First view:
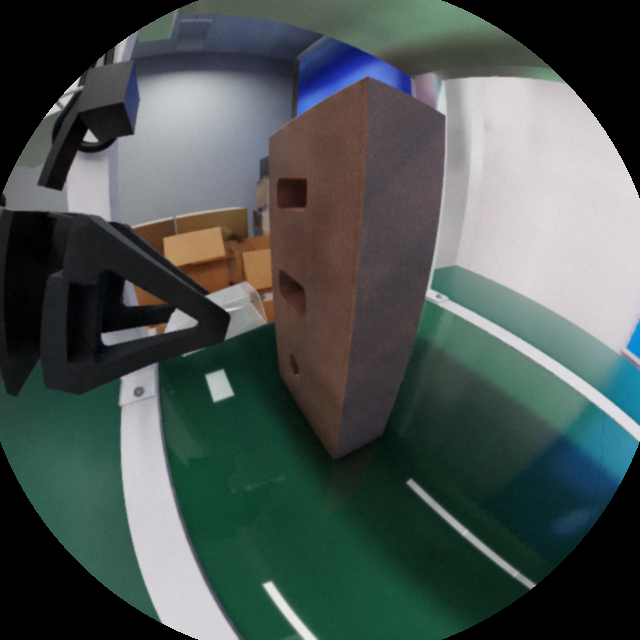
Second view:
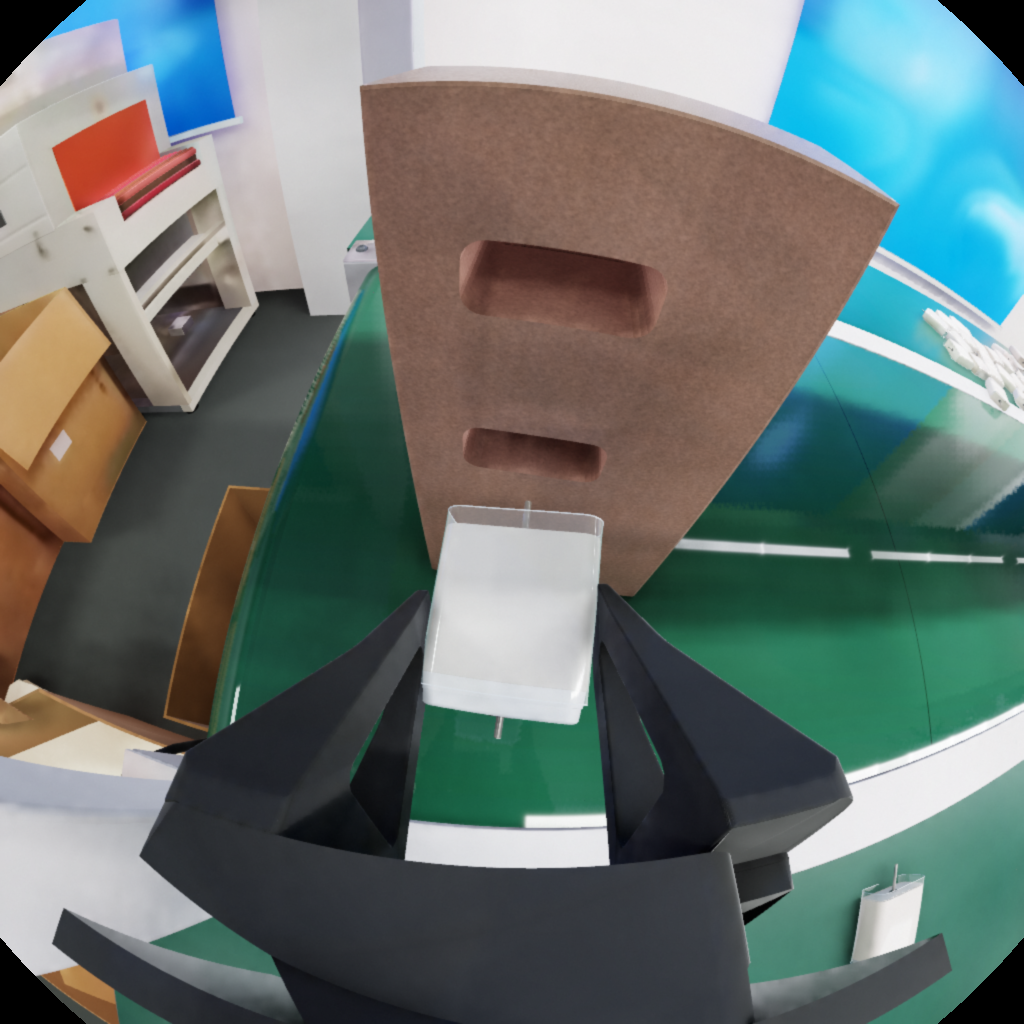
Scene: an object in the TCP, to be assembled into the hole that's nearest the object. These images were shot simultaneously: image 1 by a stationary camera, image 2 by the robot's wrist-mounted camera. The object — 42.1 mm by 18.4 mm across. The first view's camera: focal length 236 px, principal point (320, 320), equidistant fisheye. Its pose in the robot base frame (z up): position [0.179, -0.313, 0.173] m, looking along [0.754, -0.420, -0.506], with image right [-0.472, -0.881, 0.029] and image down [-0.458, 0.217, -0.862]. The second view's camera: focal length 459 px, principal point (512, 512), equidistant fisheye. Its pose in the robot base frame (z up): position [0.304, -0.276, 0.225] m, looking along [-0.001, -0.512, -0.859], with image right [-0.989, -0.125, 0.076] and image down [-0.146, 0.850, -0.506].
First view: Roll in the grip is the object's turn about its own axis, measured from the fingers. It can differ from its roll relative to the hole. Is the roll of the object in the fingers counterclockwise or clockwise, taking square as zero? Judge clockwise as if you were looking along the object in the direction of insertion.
counterclockwise
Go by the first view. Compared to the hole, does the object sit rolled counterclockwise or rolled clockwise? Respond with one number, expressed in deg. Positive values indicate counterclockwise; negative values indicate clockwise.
+10
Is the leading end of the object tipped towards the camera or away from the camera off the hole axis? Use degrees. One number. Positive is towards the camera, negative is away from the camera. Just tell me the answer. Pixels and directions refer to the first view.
+3
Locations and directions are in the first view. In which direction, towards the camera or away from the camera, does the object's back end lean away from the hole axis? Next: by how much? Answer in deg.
away, 3°
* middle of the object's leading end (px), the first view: (265, 296)
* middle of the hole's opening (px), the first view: (290, 291)
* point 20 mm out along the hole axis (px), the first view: (258, 297)
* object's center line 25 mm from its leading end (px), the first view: (224, 311)
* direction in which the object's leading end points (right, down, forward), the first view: [0.87, -0.35, 0.34]
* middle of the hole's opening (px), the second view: (533, 456)
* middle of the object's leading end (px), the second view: (528, 501)
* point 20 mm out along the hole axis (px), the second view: (526, 513)
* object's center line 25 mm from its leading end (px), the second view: (517, 589)
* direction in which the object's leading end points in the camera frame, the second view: [0.13, -0.92, 0.37]
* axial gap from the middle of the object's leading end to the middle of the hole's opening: 1.60 cm
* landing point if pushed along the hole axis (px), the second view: (534, 456)
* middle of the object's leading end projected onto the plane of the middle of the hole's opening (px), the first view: (291, 291)
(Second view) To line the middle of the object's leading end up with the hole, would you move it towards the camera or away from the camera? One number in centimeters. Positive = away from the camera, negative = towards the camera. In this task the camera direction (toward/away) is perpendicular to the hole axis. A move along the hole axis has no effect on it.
0.00
